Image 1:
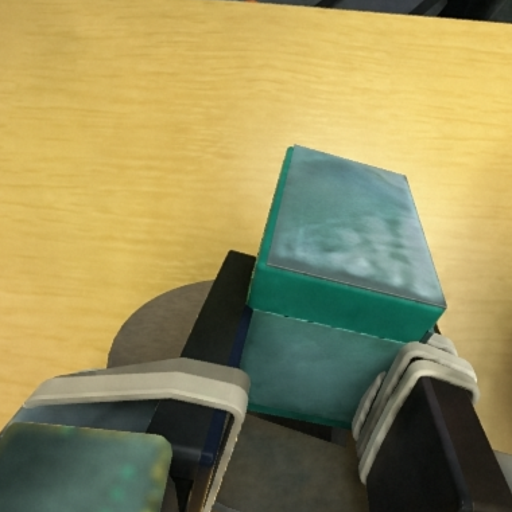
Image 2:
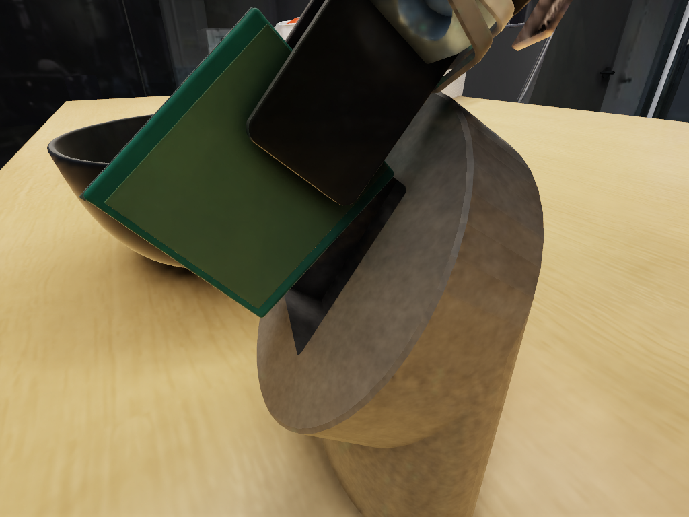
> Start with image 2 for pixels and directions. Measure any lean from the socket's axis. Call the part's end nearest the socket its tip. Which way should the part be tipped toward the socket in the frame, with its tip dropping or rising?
rising
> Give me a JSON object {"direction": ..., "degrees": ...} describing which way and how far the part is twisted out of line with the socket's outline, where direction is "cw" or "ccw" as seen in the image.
{"direction": "ccw", "degrees": 9}
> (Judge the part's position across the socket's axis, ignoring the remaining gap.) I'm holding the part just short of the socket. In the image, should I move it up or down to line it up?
down
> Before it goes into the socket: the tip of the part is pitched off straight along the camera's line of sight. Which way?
Away from the lens
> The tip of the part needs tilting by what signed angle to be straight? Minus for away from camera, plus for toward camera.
+3°
